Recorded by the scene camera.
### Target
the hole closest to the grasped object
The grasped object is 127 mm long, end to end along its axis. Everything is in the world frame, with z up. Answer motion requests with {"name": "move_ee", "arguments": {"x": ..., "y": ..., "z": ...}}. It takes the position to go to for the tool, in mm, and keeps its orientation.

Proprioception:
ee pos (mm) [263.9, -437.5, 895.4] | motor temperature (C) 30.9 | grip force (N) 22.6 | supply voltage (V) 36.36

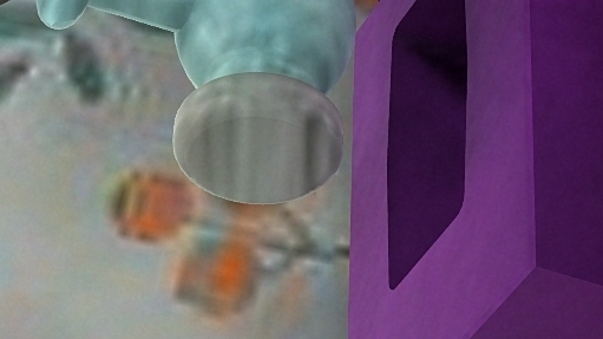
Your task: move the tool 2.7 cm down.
{"name": "move_ee", "arguments": {"x": 263.9, "y": -437.5, "z": 868.4}}
